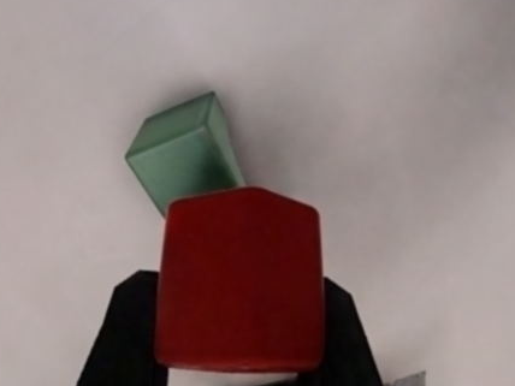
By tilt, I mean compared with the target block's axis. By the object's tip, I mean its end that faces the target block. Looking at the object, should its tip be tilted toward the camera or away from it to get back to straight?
away

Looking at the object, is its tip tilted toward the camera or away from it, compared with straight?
toward

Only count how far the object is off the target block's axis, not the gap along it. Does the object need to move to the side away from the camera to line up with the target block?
Yes

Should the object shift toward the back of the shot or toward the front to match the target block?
Toward the back

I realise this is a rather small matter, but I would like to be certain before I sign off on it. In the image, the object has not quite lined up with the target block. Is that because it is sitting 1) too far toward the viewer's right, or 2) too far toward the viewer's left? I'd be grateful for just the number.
1

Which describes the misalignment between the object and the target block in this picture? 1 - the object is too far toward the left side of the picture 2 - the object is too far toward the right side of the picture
2
